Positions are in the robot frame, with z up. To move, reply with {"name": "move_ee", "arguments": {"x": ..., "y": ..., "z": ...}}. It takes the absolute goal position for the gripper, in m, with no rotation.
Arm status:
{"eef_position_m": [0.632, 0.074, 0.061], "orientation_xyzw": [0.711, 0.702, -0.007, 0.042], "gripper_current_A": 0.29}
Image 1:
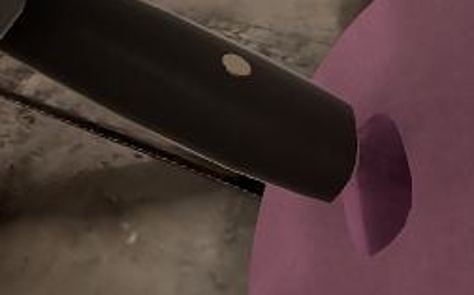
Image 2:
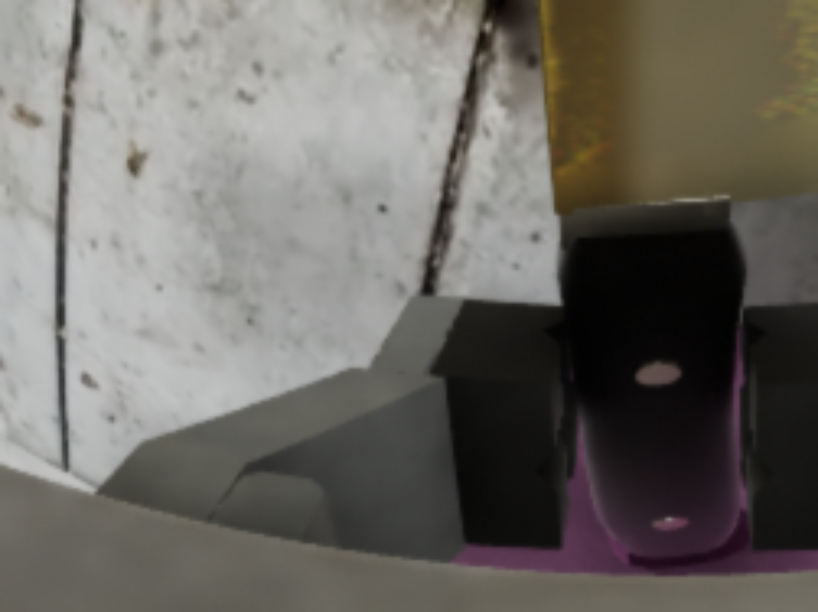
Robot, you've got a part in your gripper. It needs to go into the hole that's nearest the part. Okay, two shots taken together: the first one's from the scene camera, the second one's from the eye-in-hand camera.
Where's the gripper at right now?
[0.632, 0.074, 0.061]
